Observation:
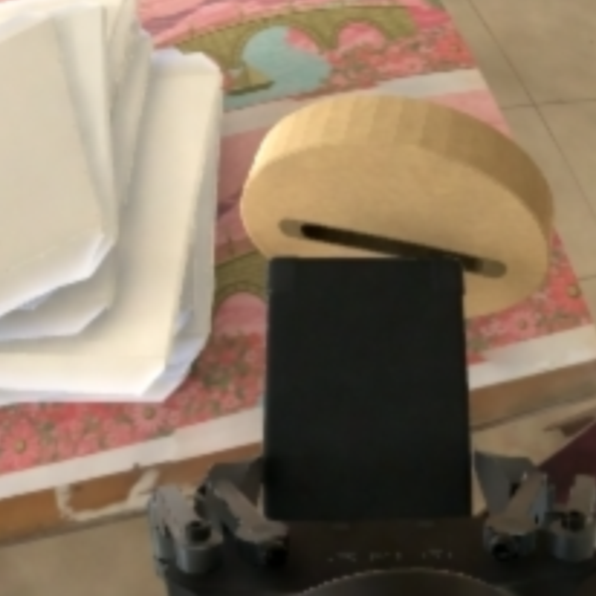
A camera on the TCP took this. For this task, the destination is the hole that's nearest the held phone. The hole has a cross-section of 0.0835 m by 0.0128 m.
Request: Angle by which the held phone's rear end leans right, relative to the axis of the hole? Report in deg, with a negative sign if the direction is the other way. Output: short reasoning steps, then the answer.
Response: Leading end at (365, 257)
50 mm back along its center line: (366, 373)
If it were straight, that would be at (338, 368)
The difference has a component of 29.4 px right
At about 2.6 px/mm, that's 29.4 / 2.6 = 11.3 mm
Its rear end leans asin(11.3 / 50) = 13° that way, so its leading end points left
So: +13
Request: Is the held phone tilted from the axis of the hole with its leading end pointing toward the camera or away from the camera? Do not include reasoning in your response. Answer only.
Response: toward
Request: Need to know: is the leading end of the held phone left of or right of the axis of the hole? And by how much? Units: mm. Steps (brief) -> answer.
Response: Leading end at (365, 257), hole at (392, 247)
Gap along the axis ≈ 15.3 mm
Pushed straight in, it lands at (372, 227)
Its miss has a component of 23.6 px left
Scale that way ≈ 2.31 px/mm
Offset = 23.6 / 2.31 = 10.2 mm
So: left, 10.2 mm
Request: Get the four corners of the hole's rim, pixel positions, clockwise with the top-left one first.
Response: (299, 222), (487, 260), (481, 274), (301, 237)
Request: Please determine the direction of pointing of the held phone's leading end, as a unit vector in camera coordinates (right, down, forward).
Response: [-0.01, -0.98, 0.22]
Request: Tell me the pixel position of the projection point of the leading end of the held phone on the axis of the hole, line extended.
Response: (385, 276)
